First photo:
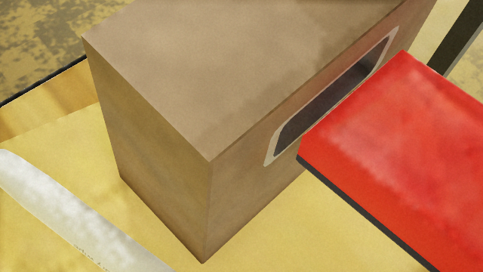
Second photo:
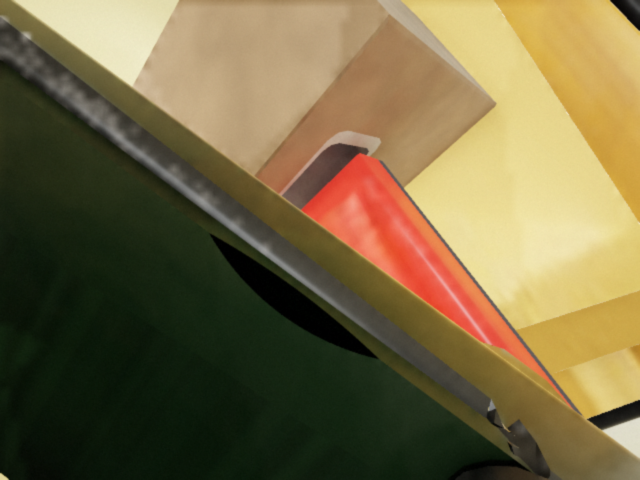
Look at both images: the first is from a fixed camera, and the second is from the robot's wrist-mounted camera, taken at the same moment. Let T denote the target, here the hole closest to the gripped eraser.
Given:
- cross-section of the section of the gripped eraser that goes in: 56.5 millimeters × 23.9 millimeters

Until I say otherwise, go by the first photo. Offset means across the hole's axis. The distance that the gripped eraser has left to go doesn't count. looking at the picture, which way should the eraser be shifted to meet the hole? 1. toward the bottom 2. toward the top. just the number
1
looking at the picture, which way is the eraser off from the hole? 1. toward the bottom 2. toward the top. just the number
2
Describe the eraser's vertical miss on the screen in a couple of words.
Too far up
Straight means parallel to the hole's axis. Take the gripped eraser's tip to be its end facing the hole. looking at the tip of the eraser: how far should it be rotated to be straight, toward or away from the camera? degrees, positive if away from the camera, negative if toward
-3°
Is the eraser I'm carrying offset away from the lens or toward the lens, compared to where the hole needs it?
It's offset away from the lens.
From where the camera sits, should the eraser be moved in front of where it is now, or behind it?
in front
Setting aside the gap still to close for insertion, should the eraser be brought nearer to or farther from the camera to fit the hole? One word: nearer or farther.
nearer
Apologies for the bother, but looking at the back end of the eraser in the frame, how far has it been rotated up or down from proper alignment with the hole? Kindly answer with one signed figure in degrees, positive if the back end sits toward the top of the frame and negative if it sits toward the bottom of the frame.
+4°
